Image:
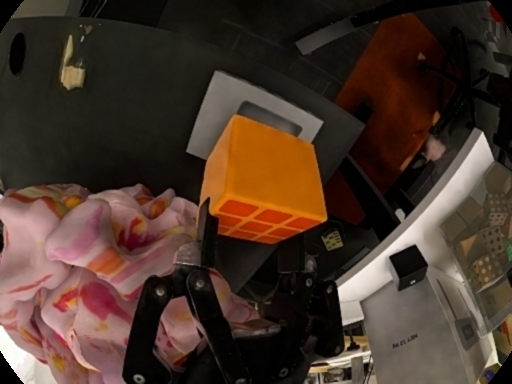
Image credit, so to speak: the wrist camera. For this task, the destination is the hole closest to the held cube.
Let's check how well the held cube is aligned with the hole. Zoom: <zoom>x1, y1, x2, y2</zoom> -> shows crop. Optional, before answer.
<zoom>150, 40, 360, 250</zoom>
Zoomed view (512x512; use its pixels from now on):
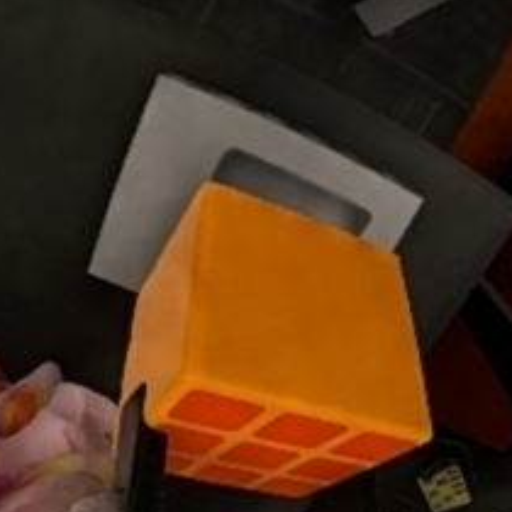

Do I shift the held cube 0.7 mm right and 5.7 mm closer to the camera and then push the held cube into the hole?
No. That move goes the wrong way. Swing the held cube's tail end 26.1° closer to the camera, pivoting on its leading end. Shift the held cube 0.7 mm right and 5.7 mm farther from the camera. Then guide it straight in.

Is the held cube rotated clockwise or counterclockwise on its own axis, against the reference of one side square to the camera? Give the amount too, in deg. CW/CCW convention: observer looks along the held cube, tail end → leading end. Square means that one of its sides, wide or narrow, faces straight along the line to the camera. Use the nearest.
21.2° clockwise

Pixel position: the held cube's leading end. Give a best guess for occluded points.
(259, 272)

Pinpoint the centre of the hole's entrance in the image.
(264, 242)

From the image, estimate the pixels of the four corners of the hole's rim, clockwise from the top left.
(218, 139), (373, 213), (303, 333), (161, 274)

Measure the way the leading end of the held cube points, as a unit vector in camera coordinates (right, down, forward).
[0.06, -0.86, 0.50]

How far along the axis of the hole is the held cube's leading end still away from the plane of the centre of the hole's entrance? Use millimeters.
Hard to tell from this far: about 38 to 58 mm. A closer look would settle it.

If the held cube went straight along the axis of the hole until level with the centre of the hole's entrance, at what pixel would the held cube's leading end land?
(263, 228)

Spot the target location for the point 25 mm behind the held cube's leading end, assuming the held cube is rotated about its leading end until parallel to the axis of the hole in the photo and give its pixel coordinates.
(256, 311)
